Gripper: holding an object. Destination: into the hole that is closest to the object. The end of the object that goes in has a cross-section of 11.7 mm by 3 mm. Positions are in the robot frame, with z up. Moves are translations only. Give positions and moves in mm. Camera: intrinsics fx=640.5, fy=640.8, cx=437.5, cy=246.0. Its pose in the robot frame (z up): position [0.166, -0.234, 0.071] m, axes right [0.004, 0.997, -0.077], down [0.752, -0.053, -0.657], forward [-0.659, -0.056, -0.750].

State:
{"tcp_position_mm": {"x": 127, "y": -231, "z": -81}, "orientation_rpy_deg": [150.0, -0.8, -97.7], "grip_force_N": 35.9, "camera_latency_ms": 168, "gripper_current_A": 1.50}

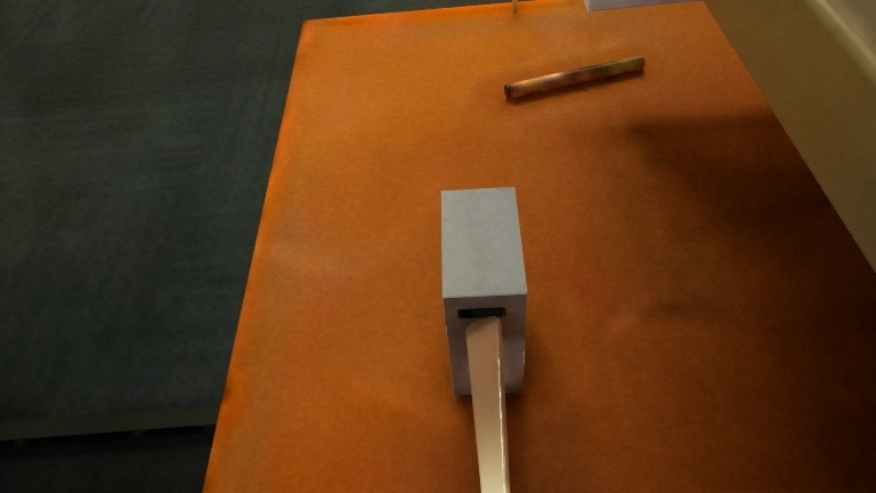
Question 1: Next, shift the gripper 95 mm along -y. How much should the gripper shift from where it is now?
{"x": 0, "y": -95, "z": 0}
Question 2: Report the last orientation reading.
[150.0, -0.8, -97.7]
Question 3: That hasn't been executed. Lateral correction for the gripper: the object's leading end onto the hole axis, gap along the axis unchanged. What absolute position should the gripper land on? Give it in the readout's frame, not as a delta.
{"x": 127, "y": -231, "z": -81}
